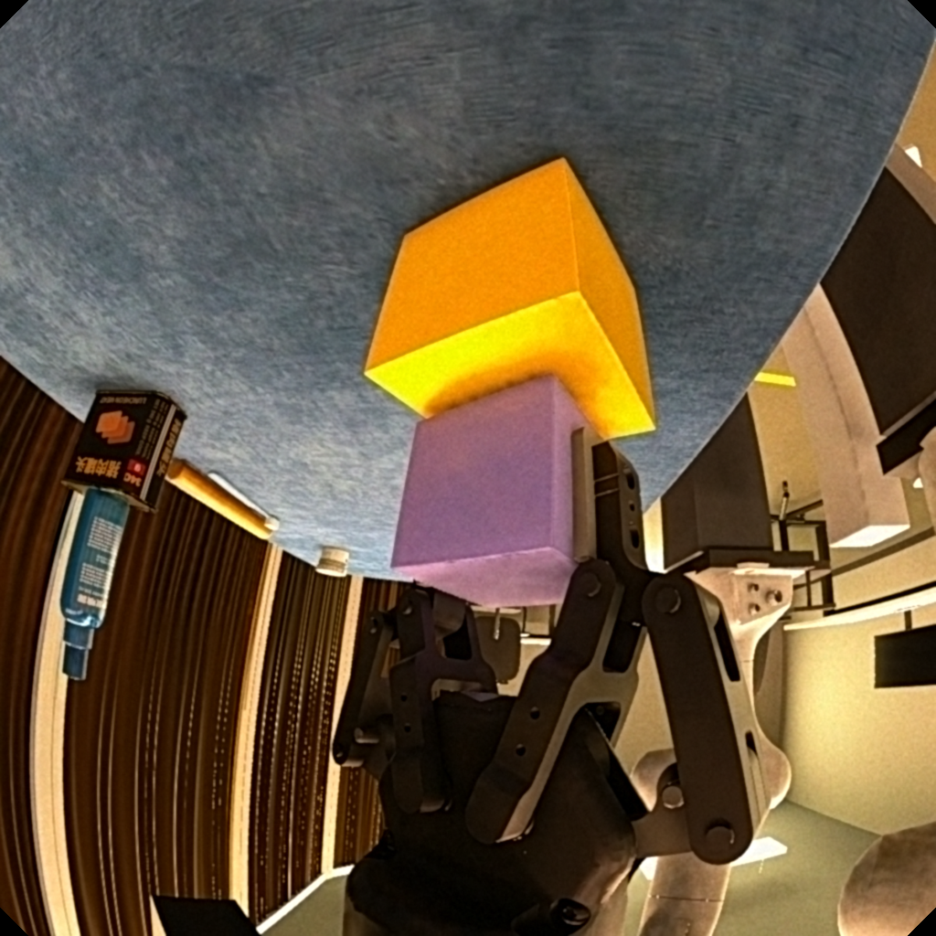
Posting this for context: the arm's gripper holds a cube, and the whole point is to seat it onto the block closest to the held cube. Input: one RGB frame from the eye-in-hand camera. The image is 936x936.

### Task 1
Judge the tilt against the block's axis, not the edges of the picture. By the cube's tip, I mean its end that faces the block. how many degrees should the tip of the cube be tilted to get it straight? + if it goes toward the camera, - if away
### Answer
+5.8°
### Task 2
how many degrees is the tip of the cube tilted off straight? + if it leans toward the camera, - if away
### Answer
-5.8°
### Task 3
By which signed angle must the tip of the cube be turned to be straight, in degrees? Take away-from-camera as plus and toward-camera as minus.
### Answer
-5.8°
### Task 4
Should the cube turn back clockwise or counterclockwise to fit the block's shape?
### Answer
clockwise
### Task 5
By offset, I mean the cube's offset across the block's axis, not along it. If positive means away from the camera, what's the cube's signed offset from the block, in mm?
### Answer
+14.7 mm
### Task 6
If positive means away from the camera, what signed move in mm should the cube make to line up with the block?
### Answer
-14.7 mm
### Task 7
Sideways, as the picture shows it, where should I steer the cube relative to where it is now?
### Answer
Further left
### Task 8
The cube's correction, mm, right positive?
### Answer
-0.6 mm
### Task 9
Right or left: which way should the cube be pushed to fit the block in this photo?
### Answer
It should be pushed to the left.
